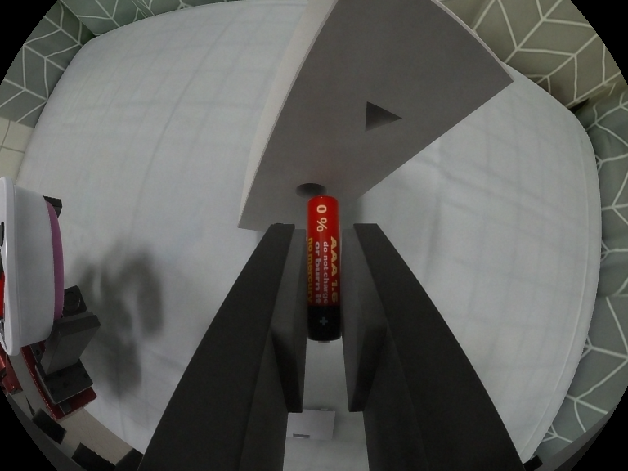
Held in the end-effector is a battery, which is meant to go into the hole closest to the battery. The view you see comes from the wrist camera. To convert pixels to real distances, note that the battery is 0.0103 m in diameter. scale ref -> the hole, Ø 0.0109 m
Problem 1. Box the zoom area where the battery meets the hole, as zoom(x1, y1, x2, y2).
zoom(230, 170, 400, 340)
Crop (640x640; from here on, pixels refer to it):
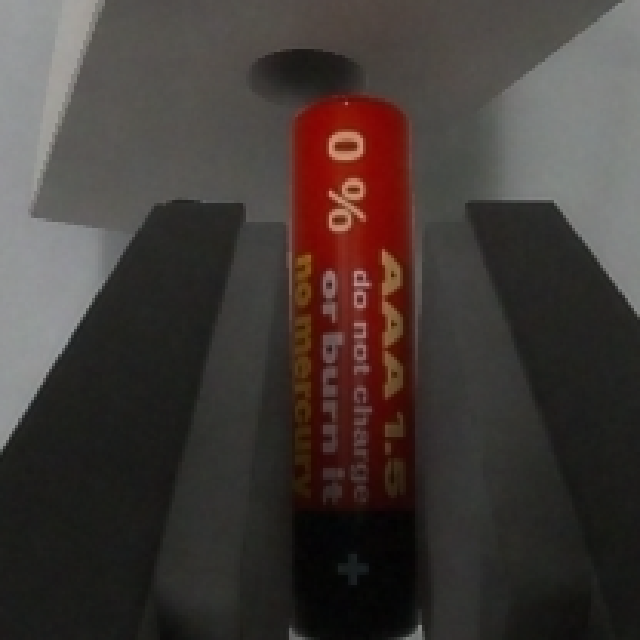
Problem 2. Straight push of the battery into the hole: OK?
Not yet. Tilt the battery's rear end 2.1° toward the camera, pivoting on its leading end. Move the battery 4.0 mm left. Then push it straight in.
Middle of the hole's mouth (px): [306, 80]
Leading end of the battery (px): [351, 114]
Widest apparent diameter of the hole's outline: 122 px
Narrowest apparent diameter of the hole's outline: 59 px
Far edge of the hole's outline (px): [307, 108]
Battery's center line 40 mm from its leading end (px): [354, 593]
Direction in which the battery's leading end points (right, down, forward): [0.00, -0.96, 0.28]
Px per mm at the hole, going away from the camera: 5.5
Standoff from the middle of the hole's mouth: 3.3 mm
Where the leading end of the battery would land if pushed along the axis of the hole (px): [351, 81]
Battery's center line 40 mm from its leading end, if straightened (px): [342, 594]
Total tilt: 2.5°
